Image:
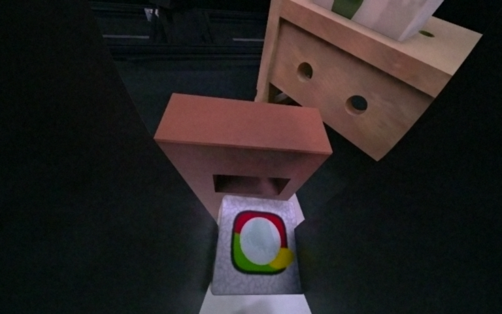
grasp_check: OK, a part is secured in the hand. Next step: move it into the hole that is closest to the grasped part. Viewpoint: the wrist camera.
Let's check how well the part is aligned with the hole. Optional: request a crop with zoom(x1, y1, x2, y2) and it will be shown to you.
zoom(160, 144, 330, 314)
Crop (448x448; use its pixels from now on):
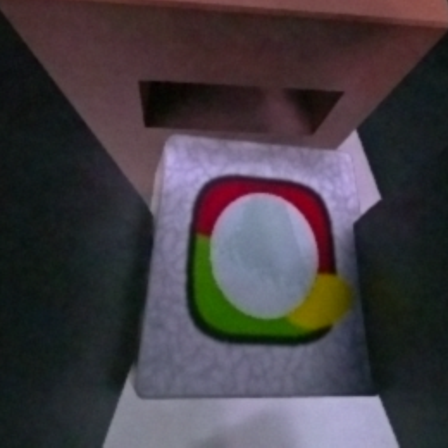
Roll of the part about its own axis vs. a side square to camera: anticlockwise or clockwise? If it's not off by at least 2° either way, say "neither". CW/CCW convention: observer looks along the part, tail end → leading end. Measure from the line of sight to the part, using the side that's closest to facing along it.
clockwise
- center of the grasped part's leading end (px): [249, 159]
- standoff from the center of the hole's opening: 7.9 mm
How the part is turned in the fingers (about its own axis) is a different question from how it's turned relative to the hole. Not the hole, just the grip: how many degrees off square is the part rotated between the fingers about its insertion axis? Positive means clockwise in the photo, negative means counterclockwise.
13°
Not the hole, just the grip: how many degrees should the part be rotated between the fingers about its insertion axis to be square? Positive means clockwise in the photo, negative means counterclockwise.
-13°
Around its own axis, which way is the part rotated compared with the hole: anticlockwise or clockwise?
clockwise
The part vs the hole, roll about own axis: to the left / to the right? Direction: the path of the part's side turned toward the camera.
right
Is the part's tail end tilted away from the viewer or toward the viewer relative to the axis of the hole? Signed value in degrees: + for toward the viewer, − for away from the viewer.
1
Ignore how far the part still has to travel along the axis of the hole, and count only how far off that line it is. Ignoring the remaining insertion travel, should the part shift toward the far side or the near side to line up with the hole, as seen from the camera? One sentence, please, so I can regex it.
It should shift toward the near side.
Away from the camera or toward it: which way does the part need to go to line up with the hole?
toward
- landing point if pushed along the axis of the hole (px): [248, 123]
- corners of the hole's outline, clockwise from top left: [137, 79], [345, 91], [312, 135], [144, 127]
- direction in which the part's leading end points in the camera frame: [0.01, -0.83, 0.56]
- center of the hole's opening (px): [236, 111]
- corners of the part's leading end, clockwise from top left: [167, 132], [352, 151], [311, 181], [156, 167]
